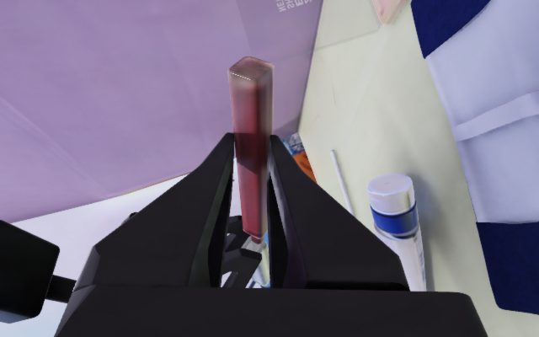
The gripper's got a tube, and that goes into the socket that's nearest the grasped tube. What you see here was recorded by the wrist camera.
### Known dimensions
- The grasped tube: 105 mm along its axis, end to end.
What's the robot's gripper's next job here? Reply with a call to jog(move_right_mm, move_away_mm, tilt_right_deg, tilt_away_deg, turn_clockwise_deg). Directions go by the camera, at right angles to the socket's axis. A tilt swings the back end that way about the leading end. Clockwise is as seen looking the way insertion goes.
jog(-3.7, -3.3, -7, -1, 0)
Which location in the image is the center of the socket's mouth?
(253, 246)
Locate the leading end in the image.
(257, 238)
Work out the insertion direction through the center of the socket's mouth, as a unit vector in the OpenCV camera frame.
[0.12, 0.63, 0.76]
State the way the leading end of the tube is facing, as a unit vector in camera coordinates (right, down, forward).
[0.00, 0.68, 0.73]
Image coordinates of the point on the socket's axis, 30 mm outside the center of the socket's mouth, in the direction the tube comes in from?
(243, 218)
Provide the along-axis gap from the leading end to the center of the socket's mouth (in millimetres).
1.5 mm
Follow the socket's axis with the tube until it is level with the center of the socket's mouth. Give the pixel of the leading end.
(258, 239)
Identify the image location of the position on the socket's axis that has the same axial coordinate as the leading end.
(253, 245)
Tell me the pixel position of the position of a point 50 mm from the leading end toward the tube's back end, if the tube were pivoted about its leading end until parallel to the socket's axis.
(241, 184)
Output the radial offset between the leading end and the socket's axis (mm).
4.9 mm
